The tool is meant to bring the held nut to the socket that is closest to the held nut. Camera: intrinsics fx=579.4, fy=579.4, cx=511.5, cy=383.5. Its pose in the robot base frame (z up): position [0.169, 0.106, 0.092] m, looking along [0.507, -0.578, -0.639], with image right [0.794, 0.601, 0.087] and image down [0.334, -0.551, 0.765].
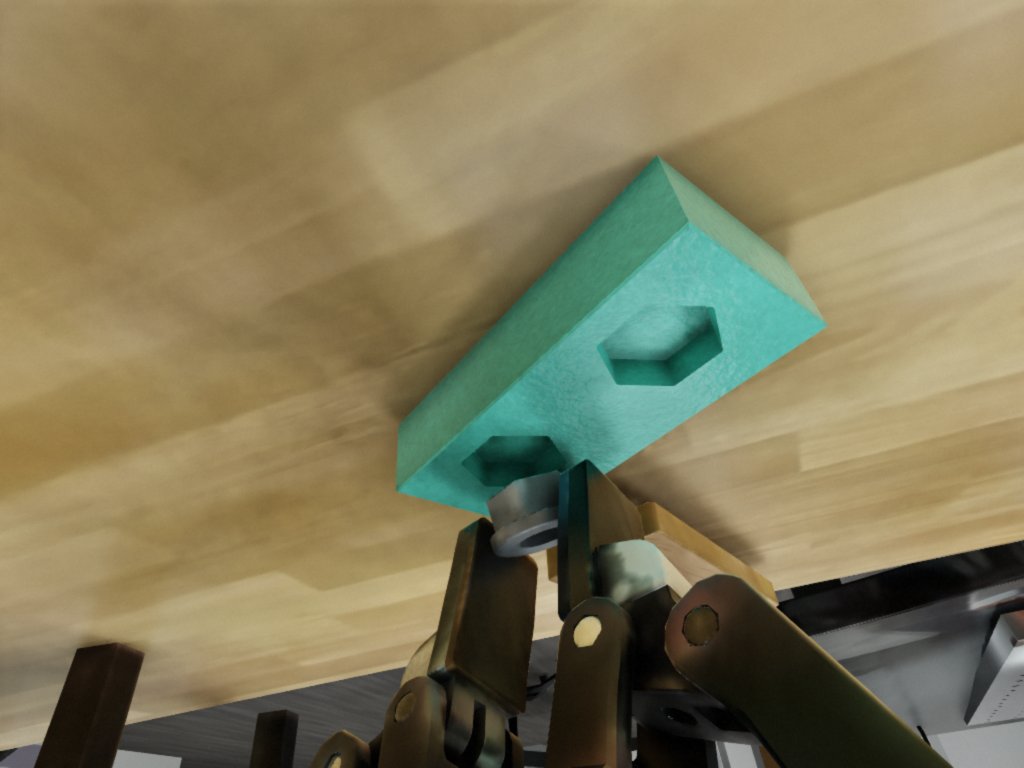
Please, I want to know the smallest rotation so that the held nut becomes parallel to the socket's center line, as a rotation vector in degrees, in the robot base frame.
[0, -16, 0]
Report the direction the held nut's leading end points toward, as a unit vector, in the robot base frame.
[-0.27, 0.00, -0.96]
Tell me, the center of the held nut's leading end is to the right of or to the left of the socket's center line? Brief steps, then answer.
Leading end at (528, 490), socket at (514, 463)
Gap along the axis ≈ 4.4 mm
Pushed straight in, it lands at (526, 474)
Its miss has a component of 10.6 px to the right
Scale that way ≈ 4.22 px/mm
Offset = 10.6 / 4.22 = 2.5 mm
Answer: right
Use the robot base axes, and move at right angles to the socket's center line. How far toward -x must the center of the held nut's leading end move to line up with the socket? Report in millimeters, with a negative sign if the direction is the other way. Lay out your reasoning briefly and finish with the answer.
Move to the right ≈ -2.5 mm, along [0.75, 0.66, 0.00]
Move away from the viewer ≈ -5.7 mm, along [0.66, -0.75, 0.00]
x: -2.5 × 0.75 + -5.7 × 0.66 = -5.6 mm
Answer: 5.6
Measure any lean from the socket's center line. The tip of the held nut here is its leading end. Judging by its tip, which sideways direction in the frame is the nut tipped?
Left
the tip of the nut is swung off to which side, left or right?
left
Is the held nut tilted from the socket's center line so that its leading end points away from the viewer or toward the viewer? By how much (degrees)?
toward, 11 deg
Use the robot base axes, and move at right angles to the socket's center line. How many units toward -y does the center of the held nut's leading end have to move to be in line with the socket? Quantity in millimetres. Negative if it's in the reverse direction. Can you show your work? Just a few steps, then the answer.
Move to the right ≈ -2.5 mm, along [0.75, 0.66, 0.00]
Move away from the viewer ≈ -5.7 mm, along [0.66, -0.75, 0.00]
y: -2.5 × 0.66 + -5.7 × -0.75 = 2.6 mm
Answer: -2.6
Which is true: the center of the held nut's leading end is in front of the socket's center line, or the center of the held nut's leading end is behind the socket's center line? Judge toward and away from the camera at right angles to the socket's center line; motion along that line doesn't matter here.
behind
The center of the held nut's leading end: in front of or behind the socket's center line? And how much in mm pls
behind, 5.7 mm
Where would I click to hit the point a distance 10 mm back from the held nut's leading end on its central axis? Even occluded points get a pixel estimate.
(542, 530)
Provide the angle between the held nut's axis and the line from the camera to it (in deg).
72 deg
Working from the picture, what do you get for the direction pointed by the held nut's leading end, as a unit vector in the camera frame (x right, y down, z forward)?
[-0.30, -0.83, 0.48]
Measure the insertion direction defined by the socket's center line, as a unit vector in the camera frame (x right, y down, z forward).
[-0.09, -0.76, 0.64]
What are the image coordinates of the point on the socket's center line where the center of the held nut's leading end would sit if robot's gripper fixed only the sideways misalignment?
(516, 479)
